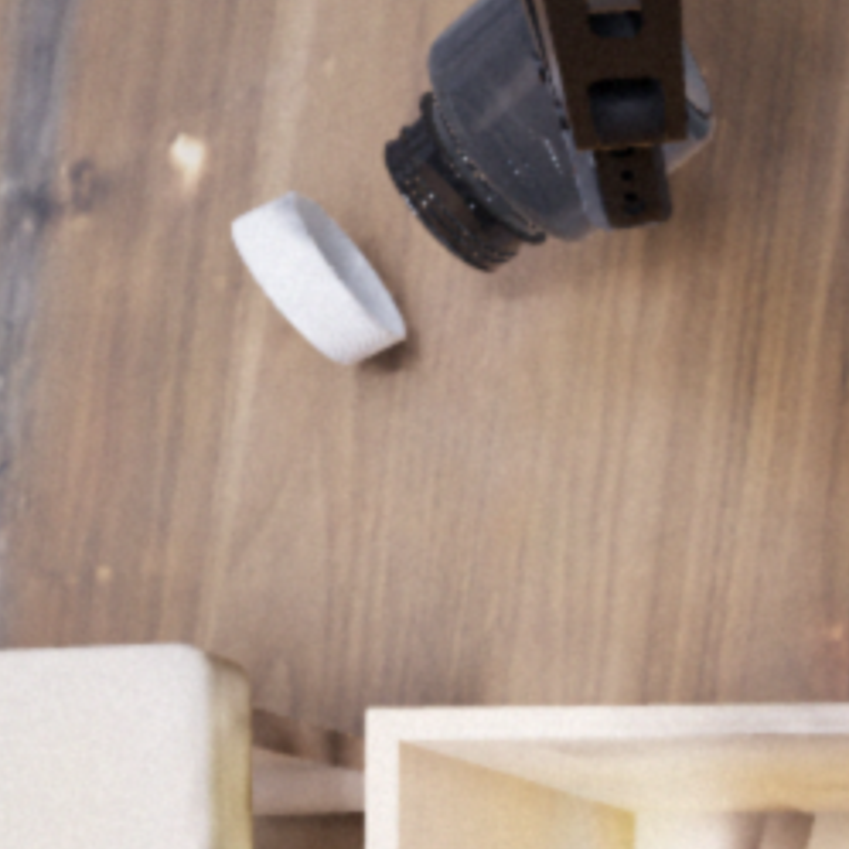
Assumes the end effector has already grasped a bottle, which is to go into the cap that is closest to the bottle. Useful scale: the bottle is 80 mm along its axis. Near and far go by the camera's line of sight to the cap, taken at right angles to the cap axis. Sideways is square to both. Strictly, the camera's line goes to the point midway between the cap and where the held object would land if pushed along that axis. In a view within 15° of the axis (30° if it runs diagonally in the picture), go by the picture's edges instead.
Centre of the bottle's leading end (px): x=442, y=210
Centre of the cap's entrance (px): x=352, y=268
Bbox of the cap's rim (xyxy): [296, 197, 402, 333]
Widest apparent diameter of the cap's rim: 169 px
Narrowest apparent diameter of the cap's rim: 32 px
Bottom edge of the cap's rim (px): x=401, y=333
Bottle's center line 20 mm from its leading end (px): x=492, y=167
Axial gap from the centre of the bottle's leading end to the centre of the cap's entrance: 31.7 mm
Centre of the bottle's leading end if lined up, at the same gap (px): x=451, y=219
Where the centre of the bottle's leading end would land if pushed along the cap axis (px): x=341, y=260
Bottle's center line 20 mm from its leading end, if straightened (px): x=506, y=179

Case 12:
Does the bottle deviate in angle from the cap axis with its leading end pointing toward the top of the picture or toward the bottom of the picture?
Down

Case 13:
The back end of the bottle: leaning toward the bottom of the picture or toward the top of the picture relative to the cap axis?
Up

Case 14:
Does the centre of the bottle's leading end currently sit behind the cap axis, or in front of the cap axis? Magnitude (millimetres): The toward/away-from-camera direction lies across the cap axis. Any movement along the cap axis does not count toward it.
Can't tell exactly from this view: somewhere between 15.0 mm in front and 0.0 mm. I'd look again from closer, or from another side.

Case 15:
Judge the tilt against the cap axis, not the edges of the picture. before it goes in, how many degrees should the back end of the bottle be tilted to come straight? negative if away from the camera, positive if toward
-15.7°

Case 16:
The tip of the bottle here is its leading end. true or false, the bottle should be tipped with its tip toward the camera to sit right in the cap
true

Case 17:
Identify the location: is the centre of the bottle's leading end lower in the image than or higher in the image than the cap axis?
Higher
